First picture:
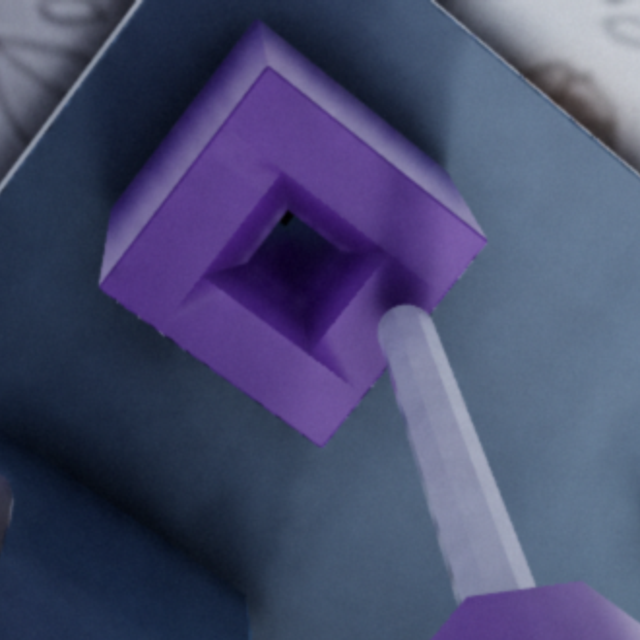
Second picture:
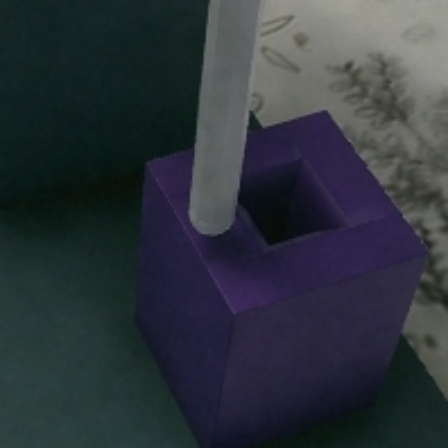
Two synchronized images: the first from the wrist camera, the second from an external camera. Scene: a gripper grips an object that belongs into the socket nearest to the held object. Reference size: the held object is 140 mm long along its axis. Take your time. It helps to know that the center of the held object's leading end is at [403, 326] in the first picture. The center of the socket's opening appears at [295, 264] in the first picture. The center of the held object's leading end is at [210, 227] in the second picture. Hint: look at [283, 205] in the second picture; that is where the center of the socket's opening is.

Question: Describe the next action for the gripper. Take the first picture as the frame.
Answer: Shift the object 10 mm left and 6 mm toward the top of the picture. Then push it straight in.
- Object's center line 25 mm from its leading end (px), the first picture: [431, 405]
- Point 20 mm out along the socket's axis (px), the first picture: [306, 317]
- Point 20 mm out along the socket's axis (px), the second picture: [307, 88]
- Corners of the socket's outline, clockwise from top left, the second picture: [222, 185], [302, 161], [346, 224], [262, 251]
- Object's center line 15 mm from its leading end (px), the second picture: [220, 139]
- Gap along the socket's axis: 3 mm
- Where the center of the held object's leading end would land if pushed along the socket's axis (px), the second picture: [208, 241]
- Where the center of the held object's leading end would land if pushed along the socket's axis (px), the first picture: [401, 318]
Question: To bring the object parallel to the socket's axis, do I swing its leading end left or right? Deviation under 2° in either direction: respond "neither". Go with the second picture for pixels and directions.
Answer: neither
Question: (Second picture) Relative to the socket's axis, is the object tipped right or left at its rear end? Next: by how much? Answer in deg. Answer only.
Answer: 1° left
